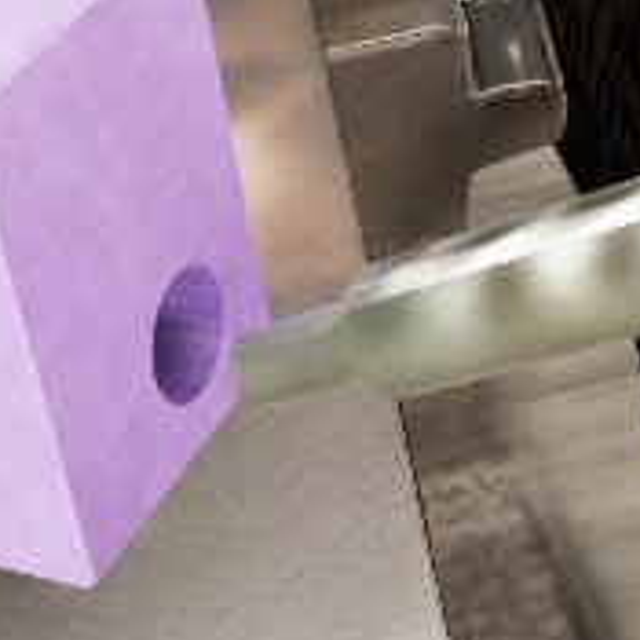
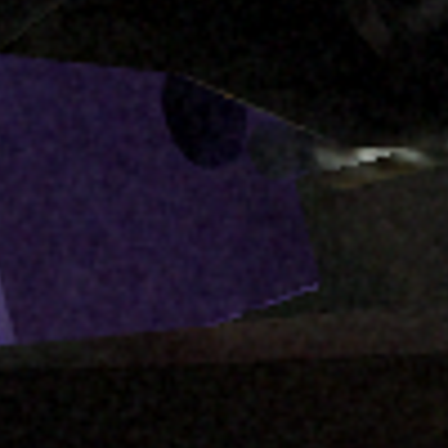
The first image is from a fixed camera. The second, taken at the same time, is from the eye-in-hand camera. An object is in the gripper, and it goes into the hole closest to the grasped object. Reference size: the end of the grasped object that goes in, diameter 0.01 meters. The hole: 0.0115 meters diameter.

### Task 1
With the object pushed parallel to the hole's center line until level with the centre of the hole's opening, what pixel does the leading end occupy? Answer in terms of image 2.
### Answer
(206, 164)
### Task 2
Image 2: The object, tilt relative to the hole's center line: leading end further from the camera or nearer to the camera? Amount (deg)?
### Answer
24 degrees further
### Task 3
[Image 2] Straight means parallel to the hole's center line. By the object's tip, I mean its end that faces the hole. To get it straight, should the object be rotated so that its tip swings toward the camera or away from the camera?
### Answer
Toward the camera
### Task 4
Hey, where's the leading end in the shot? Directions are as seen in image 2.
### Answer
(277, 148)
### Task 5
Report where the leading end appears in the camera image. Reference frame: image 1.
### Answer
(255, 370)
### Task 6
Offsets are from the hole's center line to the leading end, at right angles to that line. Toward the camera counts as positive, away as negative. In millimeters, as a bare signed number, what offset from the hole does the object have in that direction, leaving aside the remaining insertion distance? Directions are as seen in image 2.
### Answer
1.7
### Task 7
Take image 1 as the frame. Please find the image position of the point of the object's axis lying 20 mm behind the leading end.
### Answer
(469, 307)
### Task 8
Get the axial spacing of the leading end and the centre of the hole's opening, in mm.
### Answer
9.1
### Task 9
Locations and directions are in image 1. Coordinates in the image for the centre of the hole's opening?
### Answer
(188, 335)
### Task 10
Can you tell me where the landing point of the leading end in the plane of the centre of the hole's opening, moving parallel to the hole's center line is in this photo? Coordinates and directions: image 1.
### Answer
(154, 353)
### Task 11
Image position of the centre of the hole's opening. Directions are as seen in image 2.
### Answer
(205, 109)
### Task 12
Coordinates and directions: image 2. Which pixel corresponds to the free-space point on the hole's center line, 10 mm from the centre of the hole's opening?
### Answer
(283, 90)
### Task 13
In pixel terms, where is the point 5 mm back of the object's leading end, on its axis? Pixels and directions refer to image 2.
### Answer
(300, 142)
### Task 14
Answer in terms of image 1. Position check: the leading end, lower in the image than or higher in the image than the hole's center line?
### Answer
lower
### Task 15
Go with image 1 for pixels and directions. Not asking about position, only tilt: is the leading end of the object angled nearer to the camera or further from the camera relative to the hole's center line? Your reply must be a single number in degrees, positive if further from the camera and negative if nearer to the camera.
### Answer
14
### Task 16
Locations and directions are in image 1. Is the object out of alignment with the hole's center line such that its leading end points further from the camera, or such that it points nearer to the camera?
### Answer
further
